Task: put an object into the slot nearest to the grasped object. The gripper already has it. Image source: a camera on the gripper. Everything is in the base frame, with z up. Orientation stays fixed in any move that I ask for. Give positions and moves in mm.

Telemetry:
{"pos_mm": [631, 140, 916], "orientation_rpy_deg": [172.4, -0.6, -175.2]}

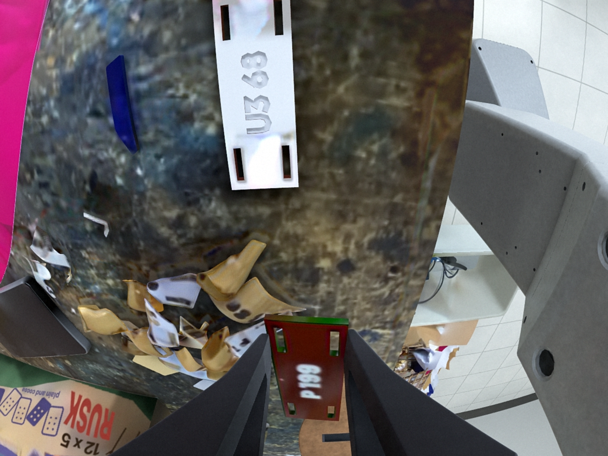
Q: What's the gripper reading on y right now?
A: 140
